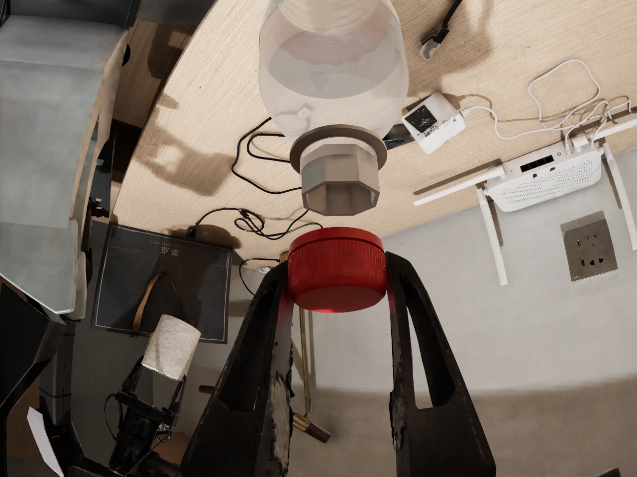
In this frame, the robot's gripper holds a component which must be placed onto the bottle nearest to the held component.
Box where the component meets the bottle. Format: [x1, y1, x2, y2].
[240, 140, 430, 330]
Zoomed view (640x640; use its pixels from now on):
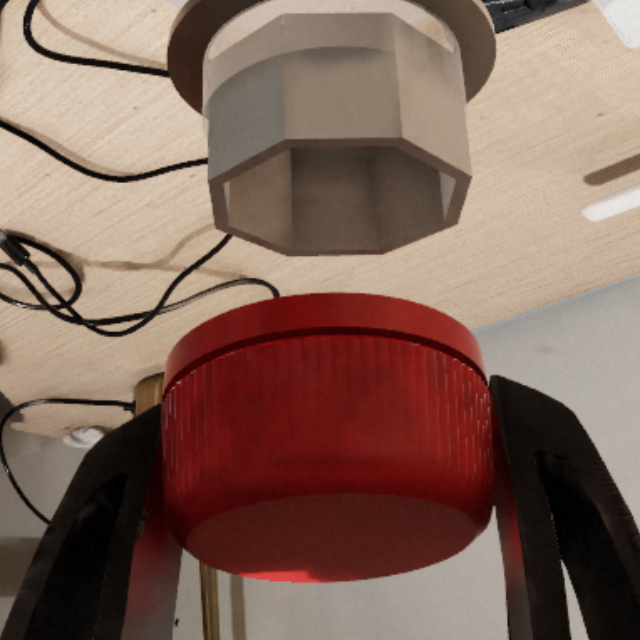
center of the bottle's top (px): (339,204)
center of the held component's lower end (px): (324,375)
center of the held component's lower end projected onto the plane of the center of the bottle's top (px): (319,242)

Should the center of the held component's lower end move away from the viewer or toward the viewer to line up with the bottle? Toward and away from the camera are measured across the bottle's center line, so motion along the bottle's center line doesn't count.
toward

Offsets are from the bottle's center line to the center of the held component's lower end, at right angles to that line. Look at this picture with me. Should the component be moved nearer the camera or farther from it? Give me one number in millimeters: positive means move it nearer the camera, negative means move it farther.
+8 mm

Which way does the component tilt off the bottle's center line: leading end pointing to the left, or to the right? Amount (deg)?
left, 1 degree

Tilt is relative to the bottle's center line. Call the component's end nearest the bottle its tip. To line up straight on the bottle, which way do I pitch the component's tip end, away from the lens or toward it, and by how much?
Toward the lens, 9°

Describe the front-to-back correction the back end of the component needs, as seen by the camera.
Leaning away from the camera
